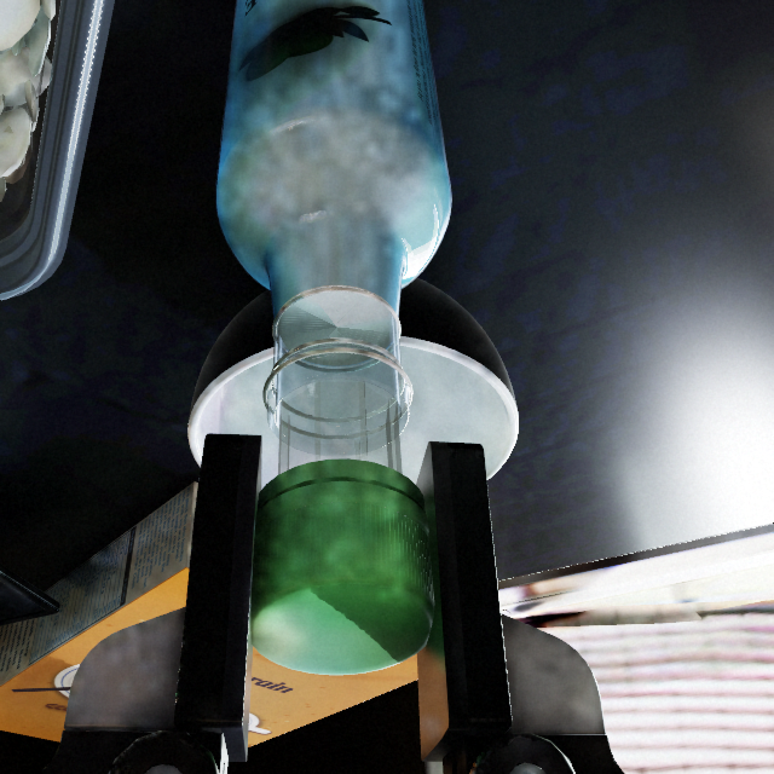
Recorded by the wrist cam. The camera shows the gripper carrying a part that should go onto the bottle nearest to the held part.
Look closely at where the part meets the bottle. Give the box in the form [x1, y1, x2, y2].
[140, 280, 520, 660]
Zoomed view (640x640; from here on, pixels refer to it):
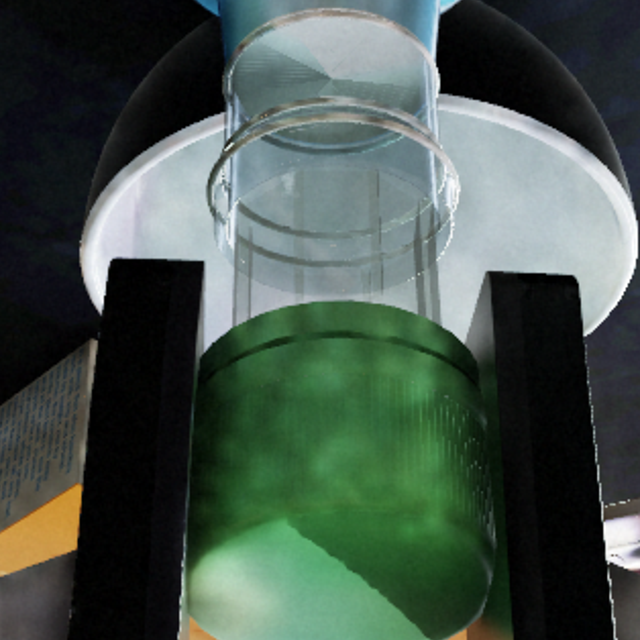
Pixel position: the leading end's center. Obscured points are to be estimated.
[336, 394]
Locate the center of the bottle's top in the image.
[336, 349]
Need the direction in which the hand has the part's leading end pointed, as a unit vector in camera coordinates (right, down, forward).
[-0.05, -0.70, 0.71]
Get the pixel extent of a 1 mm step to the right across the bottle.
10.6
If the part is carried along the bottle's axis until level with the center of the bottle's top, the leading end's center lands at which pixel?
[334, 295]
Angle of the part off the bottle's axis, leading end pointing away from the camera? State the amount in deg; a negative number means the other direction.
+7.7
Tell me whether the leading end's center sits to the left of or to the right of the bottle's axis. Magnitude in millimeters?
Left, 0.1 mm
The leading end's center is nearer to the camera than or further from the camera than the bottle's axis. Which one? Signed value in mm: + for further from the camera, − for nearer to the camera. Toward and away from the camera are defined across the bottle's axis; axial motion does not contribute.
-9.4
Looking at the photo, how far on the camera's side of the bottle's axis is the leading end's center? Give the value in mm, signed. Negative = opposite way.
+9.4
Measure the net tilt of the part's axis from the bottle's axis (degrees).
7.7°
